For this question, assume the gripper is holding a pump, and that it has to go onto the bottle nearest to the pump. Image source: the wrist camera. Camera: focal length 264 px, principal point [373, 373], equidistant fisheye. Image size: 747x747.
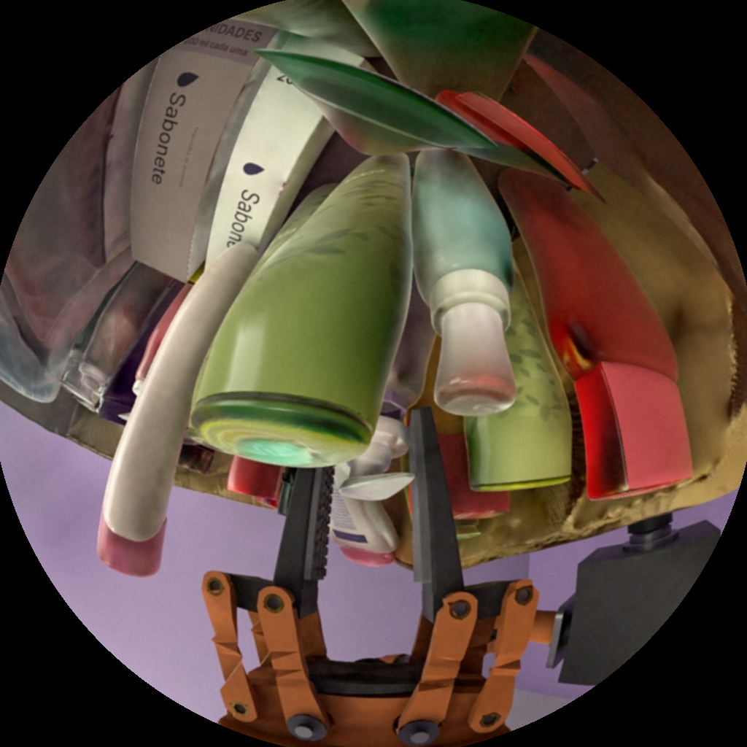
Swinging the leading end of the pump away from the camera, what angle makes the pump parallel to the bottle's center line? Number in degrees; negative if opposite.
-8

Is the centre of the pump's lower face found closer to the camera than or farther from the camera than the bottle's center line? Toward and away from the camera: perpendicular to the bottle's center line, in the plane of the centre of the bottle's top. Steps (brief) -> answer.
Leading end at [374, 431], bottle at [375, 411]
Gap along the axis ≈ 6.6 mm
Pushed straight on, it lands at [375, 417]
Its miss has a component of 5.3 px farther from the camera
Scale that way ≈ 0.89 px/mm
Offset = 5.3 / 0.89 = 6.0 mm
=> Farther
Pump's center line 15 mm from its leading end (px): [371, 464]
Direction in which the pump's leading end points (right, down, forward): [0.09, -0.77, 0.64]
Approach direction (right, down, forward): [0.10, -0.85, 0.52]
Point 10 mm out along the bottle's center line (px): [373, 434]
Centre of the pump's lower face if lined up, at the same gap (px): [374, 426]
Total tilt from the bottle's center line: 8°
